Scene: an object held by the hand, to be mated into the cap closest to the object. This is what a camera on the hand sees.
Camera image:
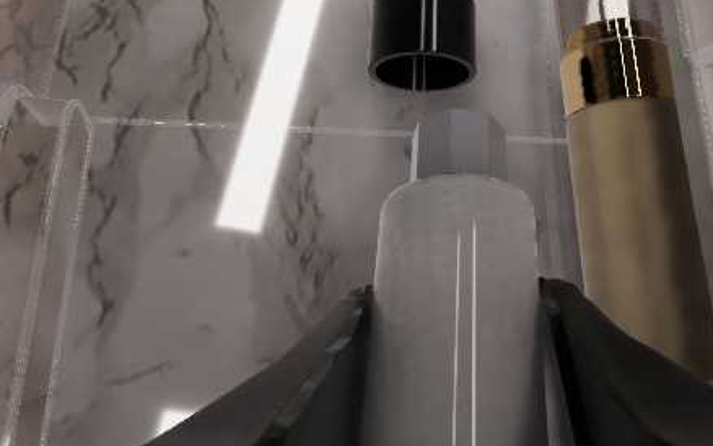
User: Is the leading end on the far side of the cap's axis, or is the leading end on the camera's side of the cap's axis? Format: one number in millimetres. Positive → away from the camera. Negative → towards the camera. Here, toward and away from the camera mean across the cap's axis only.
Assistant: -4.3
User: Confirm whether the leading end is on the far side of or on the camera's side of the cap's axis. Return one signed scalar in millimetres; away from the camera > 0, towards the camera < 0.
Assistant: -4.3
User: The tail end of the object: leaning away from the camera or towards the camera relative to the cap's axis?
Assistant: towards
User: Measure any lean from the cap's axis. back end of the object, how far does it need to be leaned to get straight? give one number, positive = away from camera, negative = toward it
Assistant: +15°
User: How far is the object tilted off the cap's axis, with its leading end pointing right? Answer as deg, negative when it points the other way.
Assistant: 1
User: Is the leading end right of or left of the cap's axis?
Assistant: right
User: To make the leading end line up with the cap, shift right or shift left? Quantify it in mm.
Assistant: left, 9.1 mm
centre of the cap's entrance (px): (422, 73)
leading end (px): (459, 133)
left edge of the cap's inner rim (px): (375, 73)
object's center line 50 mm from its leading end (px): (456, 350)
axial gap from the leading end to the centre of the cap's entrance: 17.5 mm
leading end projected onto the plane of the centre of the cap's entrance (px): (458, 67)
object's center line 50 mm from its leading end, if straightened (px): (459, 357)
